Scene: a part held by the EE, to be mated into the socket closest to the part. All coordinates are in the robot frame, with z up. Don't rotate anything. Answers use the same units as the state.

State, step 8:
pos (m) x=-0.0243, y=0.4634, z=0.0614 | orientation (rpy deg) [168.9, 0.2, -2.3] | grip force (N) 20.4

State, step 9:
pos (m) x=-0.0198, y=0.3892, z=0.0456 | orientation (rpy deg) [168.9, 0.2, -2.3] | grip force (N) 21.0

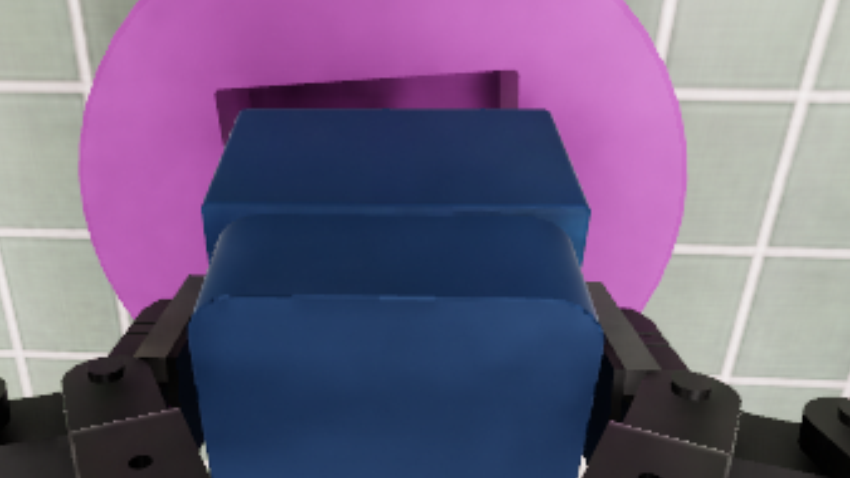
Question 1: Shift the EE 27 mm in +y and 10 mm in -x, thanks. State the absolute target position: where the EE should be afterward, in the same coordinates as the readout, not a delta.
x=-0.0298, y=0.4162, z=0.0456

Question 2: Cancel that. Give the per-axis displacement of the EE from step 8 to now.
x=0.0045, y=-0.0742, z=-0.0158

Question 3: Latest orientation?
[168.9, 0.2, -2.3]
